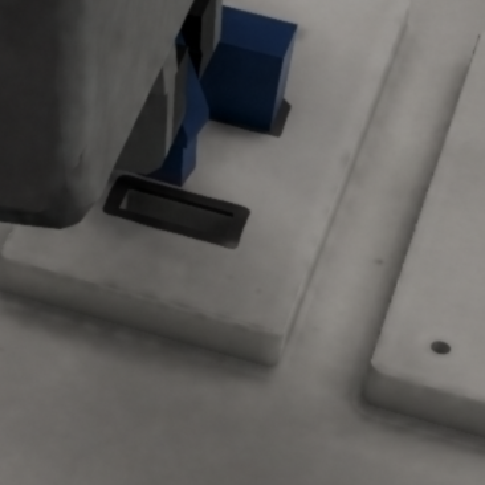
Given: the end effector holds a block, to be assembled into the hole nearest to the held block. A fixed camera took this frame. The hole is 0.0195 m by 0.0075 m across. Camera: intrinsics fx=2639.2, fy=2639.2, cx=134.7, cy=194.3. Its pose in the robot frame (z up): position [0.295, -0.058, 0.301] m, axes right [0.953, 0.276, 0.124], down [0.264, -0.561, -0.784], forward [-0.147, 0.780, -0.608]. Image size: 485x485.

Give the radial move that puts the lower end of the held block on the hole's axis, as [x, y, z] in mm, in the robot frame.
[8.7, -5.2, 0.0]
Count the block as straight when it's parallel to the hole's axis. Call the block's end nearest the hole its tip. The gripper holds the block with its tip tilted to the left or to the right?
The tip is tilted to the right.
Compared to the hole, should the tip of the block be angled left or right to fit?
Left.
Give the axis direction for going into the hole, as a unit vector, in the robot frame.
[0.00, 0.00, -1.00]
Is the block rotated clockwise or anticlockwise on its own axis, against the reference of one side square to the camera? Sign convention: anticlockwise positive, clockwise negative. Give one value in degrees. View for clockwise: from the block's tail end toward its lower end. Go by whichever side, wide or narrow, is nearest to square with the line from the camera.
-23.0
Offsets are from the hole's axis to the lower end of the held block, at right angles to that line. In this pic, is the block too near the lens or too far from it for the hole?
Too far
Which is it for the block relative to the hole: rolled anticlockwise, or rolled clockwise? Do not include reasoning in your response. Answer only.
clockwise
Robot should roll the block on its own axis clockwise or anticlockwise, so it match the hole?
anticlockwise
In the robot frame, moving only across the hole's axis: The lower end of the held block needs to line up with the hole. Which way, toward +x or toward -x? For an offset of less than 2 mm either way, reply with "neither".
+x
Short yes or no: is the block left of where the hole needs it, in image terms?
Yes
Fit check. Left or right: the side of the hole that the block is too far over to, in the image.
Left
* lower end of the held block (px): [140, 162]
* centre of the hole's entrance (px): [176, 210]
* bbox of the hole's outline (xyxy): [117, 184, 234, 237]
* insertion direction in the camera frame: [-0.12, 0.78, 0.61]
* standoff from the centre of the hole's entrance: 4.1 mm
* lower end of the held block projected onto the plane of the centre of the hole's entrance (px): [137, 181]
